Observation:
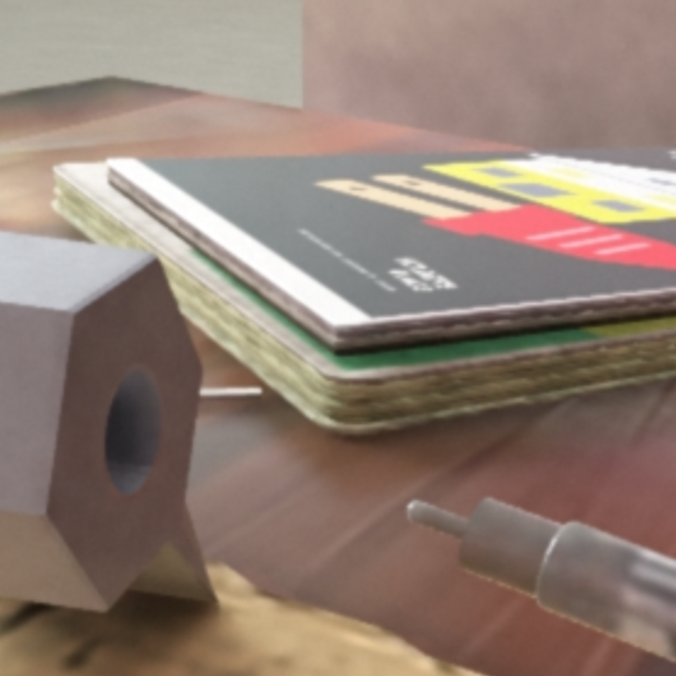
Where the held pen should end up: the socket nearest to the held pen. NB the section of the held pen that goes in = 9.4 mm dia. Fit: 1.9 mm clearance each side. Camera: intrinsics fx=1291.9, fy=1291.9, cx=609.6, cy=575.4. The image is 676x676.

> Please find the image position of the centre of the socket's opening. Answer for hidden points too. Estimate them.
(134, 432)
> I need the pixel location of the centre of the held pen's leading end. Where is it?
(408, 508)
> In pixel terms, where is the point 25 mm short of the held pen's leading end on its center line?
(630, 594)
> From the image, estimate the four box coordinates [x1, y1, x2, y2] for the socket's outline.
[104, 370, 160, 494]
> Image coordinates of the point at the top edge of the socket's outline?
(141, 370)
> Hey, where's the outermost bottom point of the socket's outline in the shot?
(126, 495)
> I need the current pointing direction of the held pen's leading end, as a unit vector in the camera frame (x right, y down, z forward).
[-0.91, -0.35, 0.21]
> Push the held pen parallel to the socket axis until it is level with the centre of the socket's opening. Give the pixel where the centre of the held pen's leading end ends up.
(123, 467)
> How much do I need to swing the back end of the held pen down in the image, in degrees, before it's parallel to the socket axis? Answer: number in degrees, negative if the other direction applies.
-12
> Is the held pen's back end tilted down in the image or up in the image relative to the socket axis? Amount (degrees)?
Down, 12 degrees
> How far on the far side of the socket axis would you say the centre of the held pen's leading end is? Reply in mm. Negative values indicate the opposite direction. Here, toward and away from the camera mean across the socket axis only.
-1.5
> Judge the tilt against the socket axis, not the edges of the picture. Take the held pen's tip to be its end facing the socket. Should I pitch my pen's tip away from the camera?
No.
